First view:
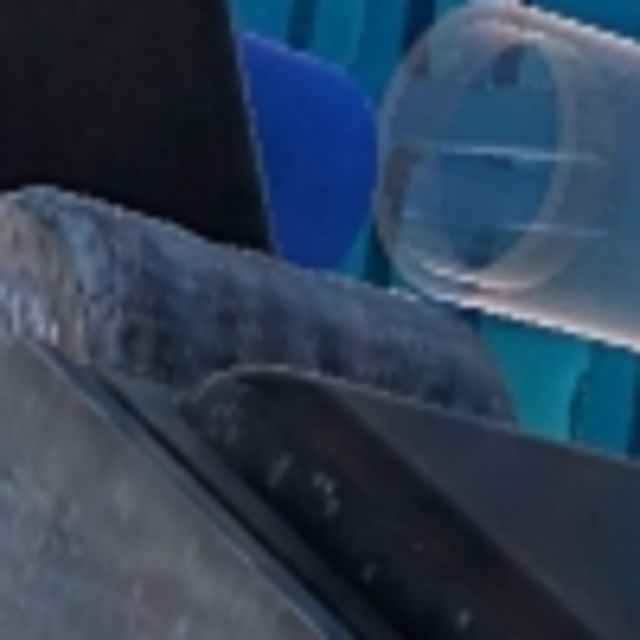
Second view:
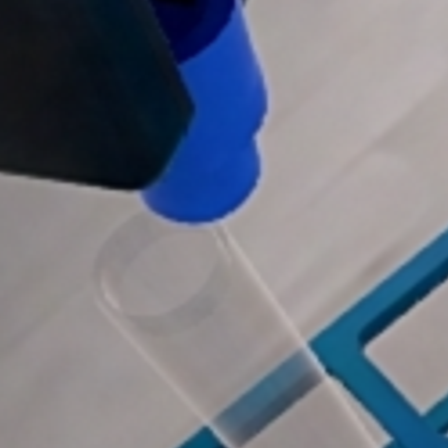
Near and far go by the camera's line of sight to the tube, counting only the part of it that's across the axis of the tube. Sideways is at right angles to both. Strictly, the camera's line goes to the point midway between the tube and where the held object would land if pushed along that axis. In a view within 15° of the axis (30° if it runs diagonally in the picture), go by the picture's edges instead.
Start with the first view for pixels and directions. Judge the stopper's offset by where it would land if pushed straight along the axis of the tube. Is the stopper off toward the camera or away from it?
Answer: away
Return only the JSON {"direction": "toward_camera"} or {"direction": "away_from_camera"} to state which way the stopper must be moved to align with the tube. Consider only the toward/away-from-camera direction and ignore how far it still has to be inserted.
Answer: {"direction": "toward_camera"}
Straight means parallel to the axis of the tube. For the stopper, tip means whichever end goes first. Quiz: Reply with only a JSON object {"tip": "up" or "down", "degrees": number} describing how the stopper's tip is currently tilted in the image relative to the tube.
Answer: {"tip": "down", "degrees": 4}
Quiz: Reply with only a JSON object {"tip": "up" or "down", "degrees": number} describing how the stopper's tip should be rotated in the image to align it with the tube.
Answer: {"tip": "up", "degrees": 4}
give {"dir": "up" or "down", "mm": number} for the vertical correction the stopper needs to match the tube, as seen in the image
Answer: {"dir": "up", "mm": 3.4}
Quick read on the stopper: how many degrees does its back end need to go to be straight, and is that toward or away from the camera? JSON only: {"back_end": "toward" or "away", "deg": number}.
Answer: {"back_end": "toward", "deg": 10}
